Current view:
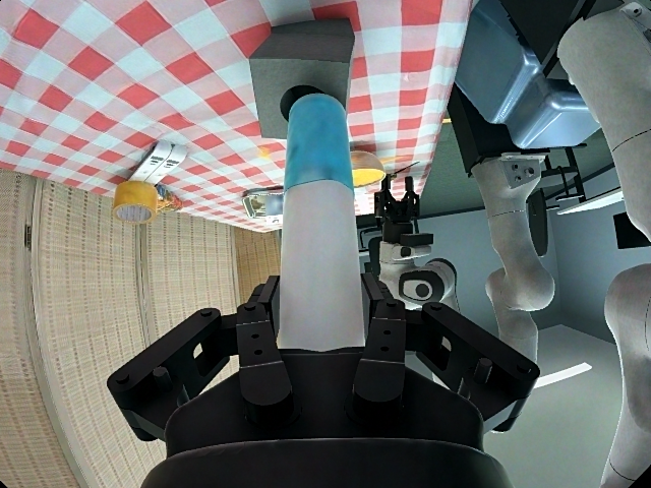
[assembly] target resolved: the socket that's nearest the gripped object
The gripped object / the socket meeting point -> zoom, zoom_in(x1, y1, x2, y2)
zoom_in(140, 10, 430, 300)
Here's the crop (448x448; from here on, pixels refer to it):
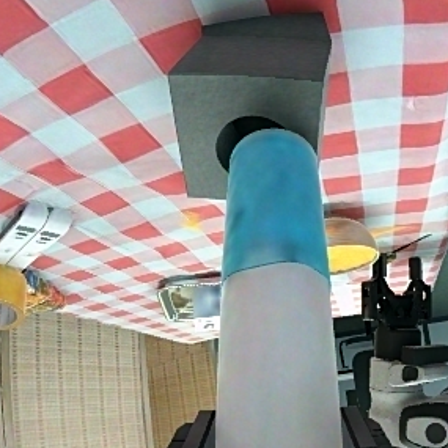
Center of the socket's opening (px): [256, 152]
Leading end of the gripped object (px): [273, 159]
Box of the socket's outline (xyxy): [215, 115, 299, 184]
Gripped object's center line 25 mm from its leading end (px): [273, 191]
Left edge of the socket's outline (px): [215, 140]
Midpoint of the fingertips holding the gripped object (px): [278, 438]
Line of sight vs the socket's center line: 36°
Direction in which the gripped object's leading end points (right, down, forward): [-0.03, -0.91, 0.41]
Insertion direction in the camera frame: [0.15, -0.87, 0.47]
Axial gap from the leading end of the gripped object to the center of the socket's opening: 6.1 mm
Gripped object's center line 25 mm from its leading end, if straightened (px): [264, 188]
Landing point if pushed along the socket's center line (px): [275, 153]
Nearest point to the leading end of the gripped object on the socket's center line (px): [254, 158]
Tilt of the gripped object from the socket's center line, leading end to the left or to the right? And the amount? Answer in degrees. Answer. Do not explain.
11° left
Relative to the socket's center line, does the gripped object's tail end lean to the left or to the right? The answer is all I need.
Right
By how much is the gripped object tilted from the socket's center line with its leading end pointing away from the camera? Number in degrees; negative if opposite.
-1
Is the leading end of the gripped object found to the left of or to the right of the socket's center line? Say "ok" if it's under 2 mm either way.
Right
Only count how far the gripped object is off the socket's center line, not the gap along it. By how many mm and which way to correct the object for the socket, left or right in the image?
9.6 mm left
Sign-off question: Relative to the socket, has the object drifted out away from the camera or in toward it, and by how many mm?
In toward the camera, 3.0 mm
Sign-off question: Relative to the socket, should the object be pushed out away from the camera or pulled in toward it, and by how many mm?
Out away from the camera, 3.0 mm
